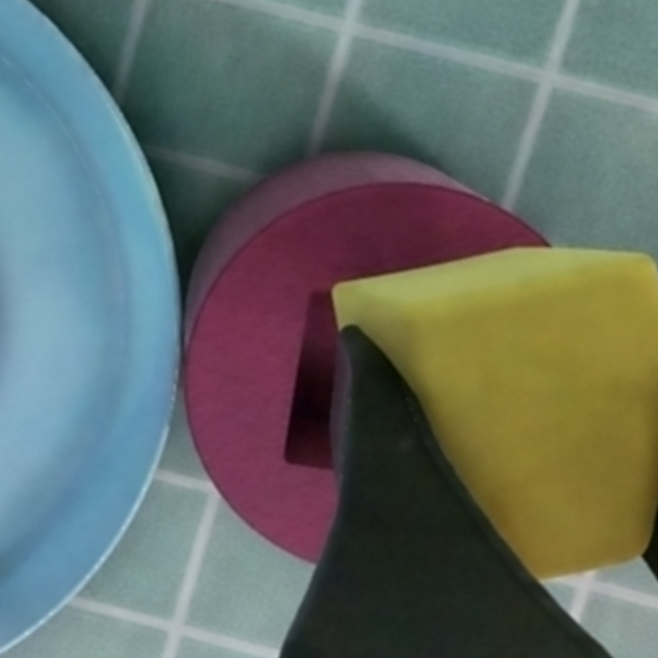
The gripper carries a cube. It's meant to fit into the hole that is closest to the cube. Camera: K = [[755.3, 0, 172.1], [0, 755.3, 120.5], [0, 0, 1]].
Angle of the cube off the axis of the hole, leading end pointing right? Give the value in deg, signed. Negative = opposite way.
-6
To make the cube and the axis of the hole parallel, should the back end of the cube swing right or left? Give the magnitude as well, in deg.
Left, 6°
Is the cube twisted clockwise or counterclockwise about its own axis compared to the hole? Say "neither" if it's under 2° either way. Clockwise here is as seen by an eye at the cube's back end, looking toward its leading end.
Counterclockwise
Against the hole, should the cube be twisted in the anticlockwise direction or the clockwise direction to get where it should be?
clockwise
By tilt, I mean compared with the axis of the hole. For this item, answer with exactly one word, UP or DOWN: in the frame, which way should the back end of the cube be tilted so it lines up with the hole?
DOWN
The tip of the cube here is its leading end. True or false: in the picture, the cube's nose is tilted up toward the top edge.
False
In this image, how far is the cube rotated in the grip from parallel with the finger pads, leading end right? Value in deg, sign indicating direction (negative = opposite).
-5
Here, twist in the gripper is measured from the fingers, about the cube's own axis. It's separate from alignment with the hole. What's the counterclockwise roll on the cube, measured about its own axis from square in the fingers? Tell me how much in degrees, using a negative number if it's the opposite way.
9
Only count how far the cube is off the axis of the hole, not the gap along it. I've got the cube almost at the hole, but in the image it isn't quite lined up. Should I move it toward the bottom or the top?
bottom
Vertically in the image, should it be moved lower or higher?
Lower
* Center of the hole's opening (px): [392, 387]
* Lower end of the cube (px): [449, 368]
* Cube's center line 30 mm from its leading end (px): [553, 410]
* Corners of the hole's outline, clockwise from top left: [309, 282], [507, 308], [473, 490], [281, 464]
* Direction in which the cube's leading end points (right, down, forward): [-0.07, 0.15, 0.99]
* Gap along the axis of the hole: 18.0 mm
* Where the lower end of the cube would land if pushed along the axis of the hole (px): [417, 325]
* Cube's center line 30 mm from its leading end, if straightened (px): [529, 476]
